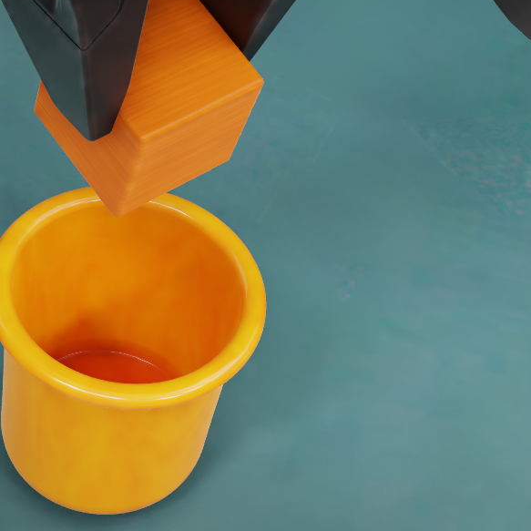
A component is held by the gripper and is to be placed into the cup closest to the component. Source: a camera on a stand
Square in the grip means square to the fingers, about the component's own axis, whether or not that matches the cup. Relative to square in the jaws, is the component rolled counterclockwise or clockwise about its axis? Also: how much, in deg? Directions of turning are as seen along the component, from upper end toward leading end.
Clockwise, 1°

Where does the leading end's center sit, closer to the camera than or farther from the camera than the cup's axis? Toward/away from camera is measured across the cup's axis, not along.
Closer

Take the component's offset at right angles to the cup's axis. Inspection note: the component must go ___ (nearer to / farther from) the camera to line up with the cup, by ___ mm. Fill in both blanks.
Farther from, 14 mm

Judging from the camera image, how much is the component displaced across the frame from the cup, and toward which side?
4 mm toward the left

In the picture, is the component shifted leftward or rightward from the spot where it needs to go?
It's shifted leftward.

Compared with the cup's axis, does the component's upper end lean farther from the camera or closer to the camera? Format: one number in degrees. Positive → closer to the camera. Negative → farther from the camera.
10
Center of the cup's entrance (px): [129, 284]
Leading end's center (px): [132, 136]
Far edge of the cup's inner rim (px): [144, 198]
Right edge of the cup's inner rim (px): [246, 304]
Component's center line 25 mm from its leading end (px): [161, 52]
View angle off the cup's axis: 39°
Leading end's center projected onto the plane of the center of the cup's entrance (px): [100, 333]
